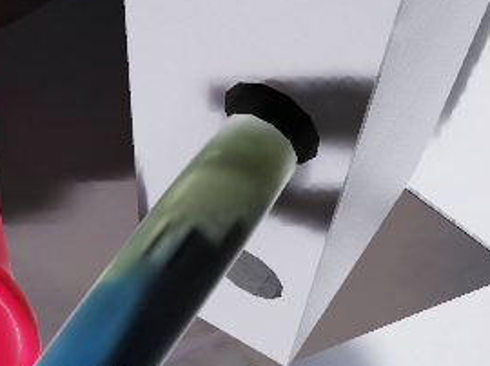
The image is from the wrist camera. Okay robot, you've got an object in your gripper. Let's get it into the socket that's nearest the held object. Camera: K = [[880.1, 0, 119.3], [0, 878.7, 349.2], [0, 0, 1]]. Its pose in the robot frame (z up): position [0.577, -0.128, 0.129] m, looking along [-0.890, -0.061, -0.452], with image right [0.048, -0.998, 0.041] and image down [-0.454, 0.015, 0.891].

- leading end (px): [259, 145]
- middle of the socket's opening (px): [270, 124]
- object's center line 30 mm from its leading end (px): [107, 351]
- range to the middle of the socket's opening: 11.0 cm
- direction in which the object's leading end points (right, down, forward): [0.56, -0.77, 0.31]
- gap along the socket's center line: 6.7 mm
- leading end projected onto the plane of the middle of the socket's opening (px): [289, 104]
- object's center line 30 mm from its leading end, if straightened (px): [106, 352]
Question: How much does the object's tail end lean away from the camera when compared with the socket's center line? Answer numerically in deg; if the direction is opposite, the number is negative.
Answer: -0.5
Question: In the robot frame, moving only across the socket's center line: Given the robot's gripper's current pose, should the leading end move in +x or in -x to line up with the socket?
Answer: -x
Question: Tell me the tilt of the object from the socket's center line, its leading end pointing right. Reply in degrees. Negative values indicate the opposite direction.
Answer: 0.0
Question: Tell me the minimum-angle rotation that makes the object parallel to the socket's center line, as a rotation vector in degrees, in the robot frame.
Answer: [0, 0, 0]
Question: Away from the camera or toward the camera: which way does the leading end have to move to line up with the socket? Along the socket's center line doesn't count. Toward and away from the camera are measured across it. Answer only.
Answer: away
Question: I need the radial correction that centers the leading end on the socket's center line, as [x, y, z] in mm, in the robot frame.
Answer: [-4.9, 1.0, -1.4]
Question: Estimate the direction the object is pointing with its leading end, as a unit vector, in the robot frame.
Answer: [0.10, -0.59, -0.80]
